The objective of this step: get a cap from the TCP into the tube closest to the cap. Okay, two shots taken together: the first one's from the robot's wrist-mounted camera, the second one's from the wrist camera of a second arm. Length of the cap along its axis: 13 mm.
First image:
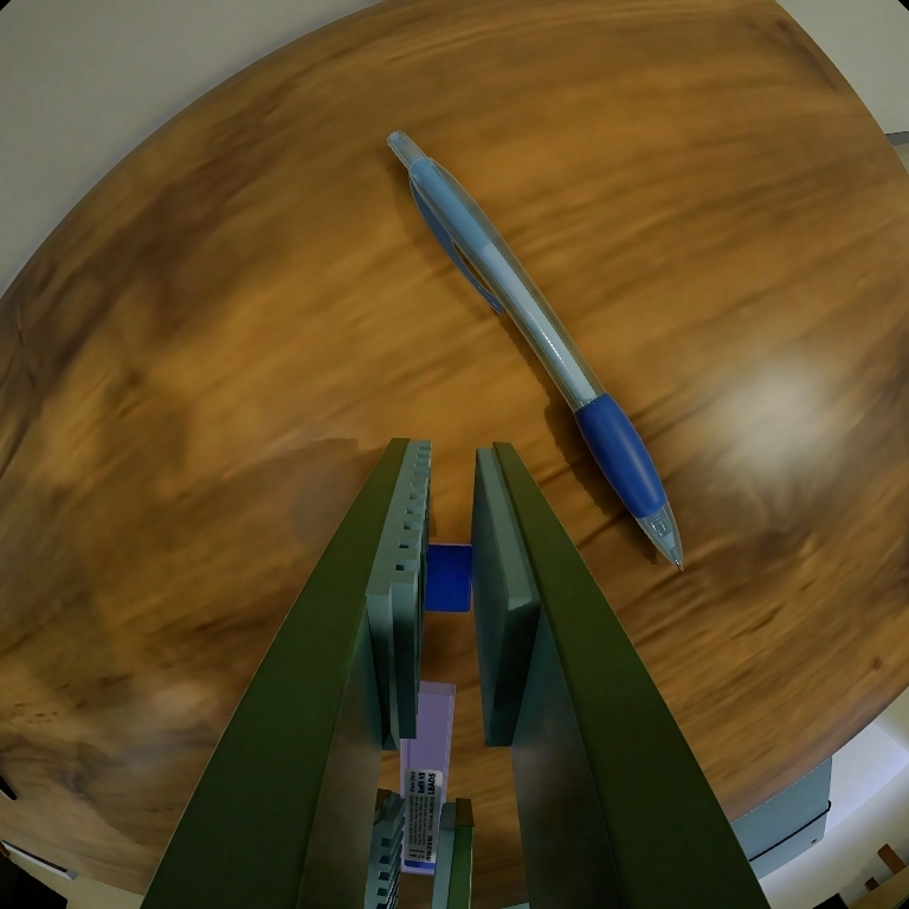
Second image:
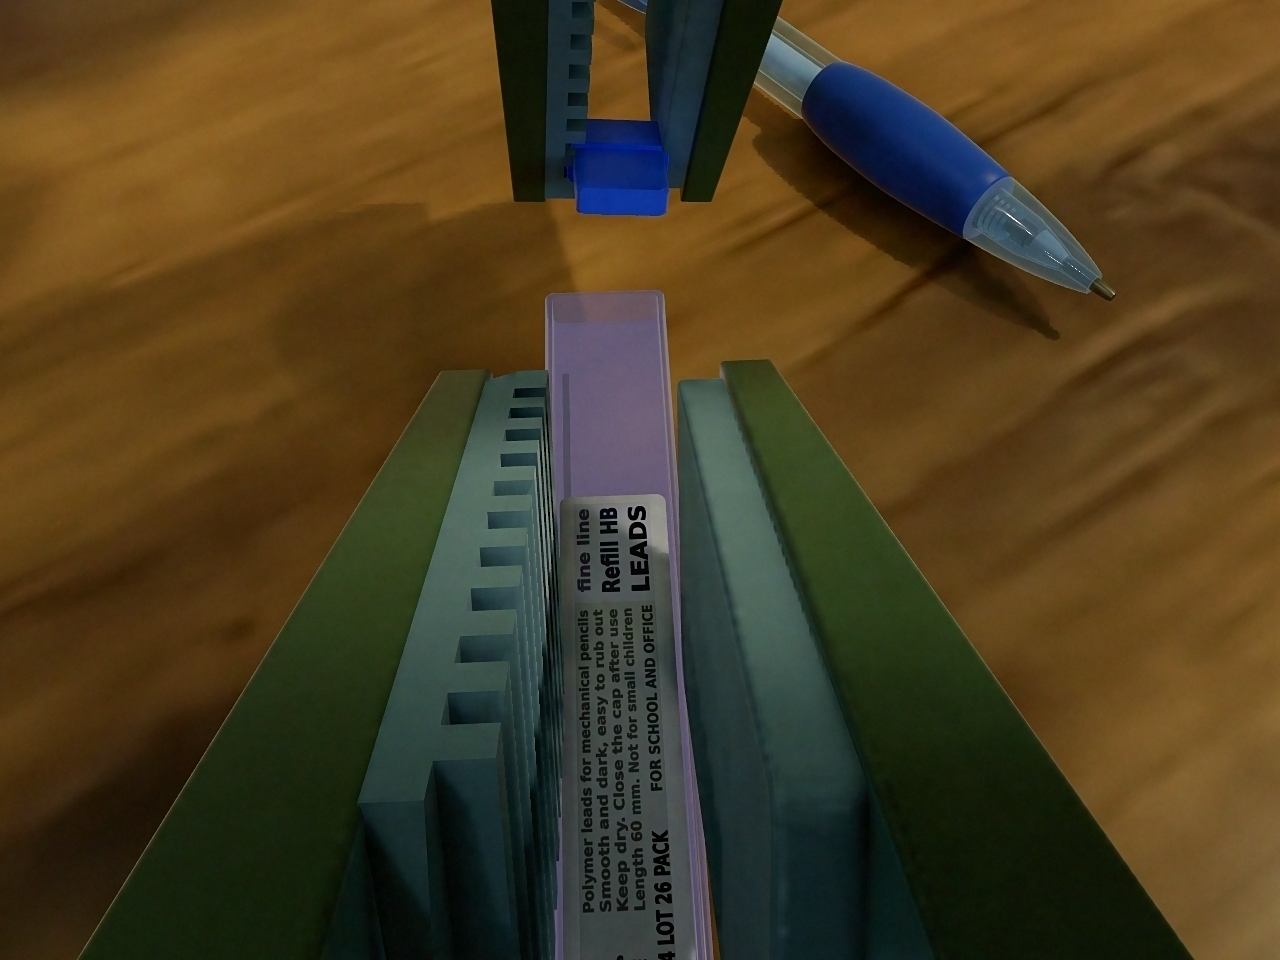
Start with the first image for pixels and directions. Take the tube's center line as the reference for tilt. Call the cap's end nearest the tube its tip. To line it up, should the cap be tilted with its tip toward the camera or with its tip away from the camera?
Tilt it 11° with its tip away from the camera.

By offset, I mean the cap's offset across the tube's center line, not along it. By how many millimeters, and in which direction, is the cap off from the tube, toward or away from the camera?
2.7 mm away from the camera

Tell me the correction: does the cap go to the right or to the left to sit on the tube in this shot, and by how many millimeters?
To the left, 2.3 millimeters

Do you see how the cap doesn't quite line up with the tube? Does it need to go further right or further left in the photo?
It needs to go further left.
